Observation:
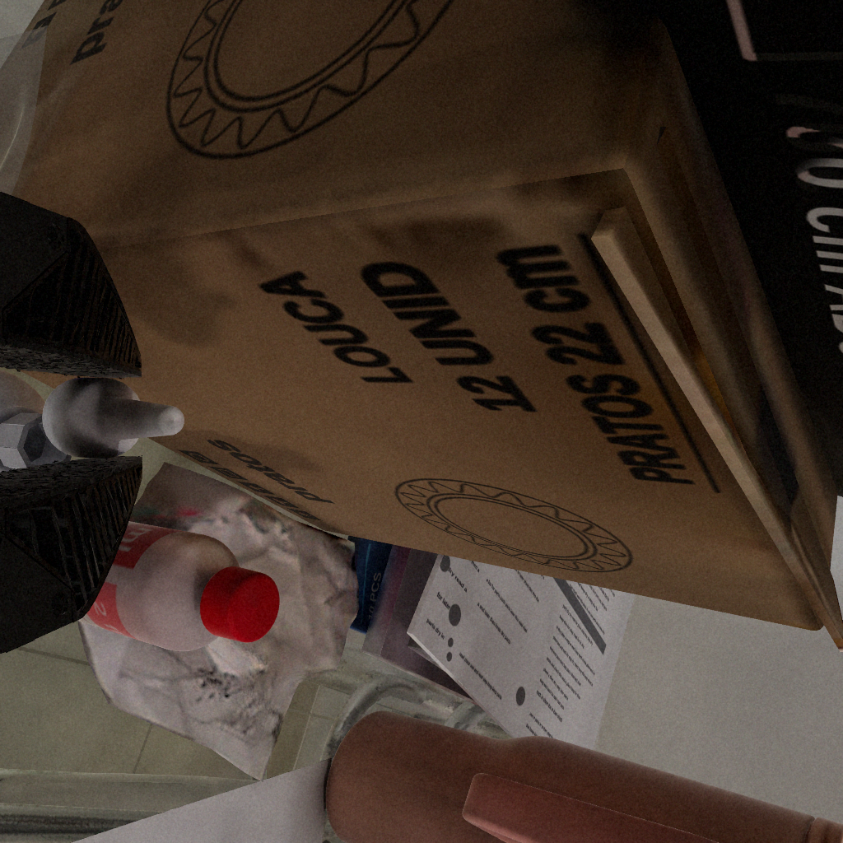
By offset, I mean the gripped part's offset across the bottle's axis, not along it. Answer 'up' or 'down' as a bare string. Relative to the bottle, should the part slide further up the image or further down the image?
down
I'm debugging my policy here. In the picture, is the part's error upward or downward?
Upward
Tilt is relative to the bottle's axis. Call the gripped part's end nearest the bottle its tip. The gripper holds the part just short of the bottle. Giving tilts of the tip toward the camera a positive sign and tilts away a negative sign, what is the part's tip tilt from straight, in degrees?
-6°
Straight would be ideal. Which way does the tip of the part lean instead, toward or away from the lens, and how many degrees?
Away from the lens, 6°
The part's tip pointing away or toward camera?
away
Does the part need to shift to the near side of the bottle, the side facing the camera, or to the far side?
near
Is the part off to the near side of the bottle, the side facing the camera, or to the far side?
far
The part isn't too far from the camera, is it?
Yes, it is.
